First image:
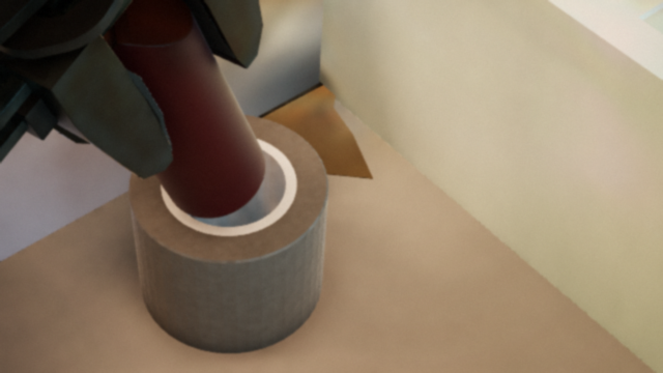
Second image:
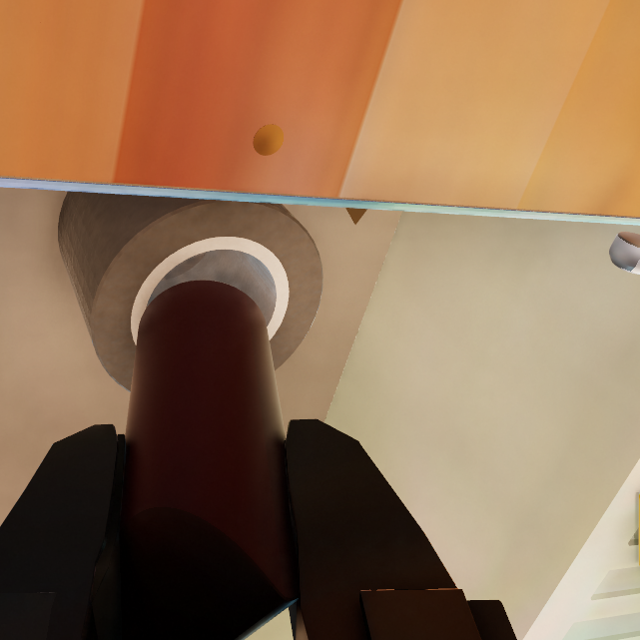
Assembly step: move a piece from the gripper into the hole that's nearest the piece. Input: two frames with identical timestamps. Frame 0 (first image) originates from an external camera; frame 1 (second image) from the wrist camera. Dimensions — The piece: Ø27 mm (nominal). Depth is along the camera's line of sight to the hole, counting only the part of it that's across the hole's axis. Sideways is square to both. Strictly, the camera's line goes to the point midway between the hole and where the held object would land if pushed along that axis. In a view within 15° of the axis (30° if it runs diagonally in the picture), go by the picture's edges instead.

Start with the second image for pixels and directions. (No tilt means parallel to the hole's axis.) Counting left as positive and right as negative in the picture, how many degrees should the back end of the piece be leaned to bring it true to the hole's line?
-14°

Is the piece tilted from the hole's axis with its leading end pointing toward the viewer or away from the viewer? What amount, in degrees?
Away, 13°

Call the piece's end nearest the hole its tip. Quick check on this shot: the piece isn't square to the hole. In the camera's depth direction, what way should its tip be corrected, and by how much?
Toward the camera, 13°
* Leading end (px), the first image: [216, 174]
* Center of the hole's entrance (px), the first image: [229, 183]
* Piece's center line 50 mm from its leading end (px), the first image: [150, 64]
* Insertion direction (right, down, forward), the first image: [-0.05, 0.66, 0.75]
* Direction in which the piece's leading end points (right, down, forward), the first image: [0.21, 0.48, 0.85]
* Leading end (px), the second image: [202, 335]
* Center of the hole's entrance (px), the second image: [211, 310]
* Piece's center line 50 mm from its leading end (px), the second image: [206, 508]
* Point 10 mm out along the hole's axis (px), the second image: [227, 336]
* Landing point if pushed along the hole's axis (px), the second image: [190, 314]
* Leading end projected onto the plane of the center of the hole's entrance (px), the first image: [217, 193]
